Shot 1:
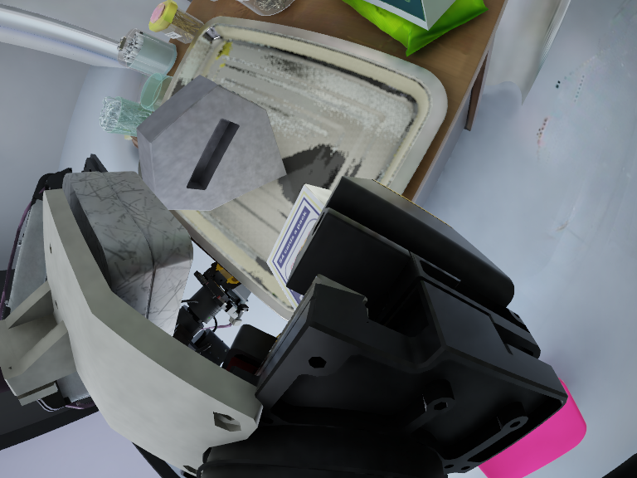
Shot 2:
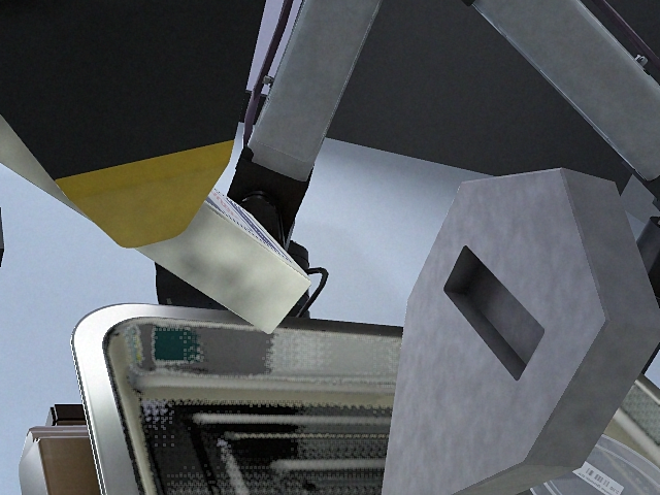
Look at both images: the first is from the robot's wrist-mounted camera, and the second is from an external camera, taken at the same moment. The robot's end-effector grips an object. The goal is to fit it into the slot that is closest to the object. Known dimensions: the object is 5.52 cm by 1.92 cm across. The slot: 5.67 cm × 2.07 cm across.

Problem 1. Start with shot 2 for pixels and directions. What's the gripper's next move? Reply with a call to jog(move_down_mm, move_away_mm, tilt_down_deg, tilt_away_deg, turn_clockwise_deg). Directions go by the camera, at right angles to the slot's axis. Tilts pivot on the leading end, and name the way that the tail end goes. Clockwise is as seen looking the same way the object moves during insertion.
jog(0.2, 0.1, 22, 11, 9)
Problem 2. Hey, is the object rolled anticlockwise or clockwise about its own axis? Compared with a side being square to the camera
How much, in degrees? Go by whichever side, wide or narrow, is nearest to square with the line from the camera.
clockwise, 8 degrees
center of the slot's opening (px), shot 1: (212, 156)
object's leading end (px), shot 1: (296, 226)
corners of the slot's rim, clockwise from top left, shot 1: (221, 117), (240, 125), (205, 190), (185, 188)
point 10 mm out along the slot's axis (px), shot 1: (220, 162)
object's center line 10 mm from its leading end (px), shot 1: (304, 237)
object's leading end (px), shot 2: (261, 270)
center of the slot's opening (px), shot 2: (489, 308)
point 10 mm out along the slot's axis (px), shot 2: (466, 304)
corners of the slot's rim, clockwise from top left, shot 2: (464, 243), (546, 330), (517, 382), (442, 289)
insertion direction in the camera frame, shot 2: [0.89, 0.16, 0.43]
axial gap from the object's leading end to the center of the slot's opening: 86.2 mm
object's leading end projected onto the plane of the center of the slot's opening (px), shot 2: (489, 307)
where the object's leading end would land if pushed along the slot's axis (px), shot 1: (212, 156)
